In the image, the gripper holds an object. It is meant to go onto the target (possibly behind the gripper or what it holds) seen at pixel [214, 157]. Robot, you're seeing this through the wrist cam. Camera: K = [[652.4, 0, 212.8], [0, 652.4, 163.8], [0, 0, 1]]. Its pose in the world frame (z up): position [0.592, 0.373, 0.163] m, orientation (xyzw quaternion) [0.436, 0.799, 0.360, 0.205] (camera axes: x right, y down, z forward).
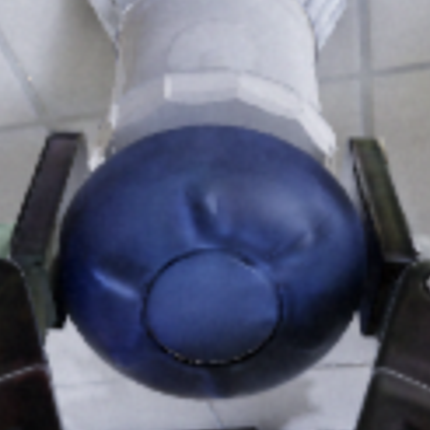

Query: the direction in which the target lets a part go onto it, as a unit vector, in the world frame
[0.00, 0.00, -1.00]
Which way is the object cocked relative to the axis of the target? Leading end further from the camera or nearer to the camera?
further
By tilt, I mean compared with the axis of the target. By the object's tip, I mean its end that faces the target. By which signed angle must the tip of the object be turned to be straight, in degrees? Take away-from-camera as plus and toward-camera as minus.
-24.8°
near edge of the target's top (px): (215, 66)
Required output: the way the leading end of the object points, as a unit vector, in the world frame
[0.36, 0.22, -0.91]
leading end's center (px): (211, 266)
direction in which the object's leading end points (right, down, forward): [0.00, -0.41, 0.91]
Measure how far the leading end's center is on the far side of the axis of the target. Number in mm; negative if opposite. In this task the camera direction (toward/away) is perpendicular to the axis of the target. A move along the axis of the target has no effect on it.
0.3
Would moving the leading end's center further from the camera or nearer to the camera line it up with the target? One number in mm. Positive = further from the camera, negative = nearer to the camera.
-0.3
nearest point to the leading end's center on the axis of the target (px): (212, 266)
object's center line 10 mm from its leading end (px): (211, 298)
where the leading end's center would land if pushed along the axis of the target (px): (213, 158)
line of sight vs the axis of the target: 48.3°
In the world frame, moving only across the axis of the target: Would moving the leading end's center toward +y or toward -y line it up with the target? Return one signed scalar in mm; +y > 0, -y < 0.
0.0
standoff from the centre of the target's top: 28.0 mm
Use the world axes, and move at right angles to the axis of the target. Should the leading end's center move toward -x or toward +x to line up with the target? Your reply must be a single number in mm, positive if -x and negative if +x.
0.4
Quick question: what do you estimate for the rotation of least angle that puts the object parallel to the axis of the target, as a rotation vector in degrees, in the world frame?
[-13, 21, 0]
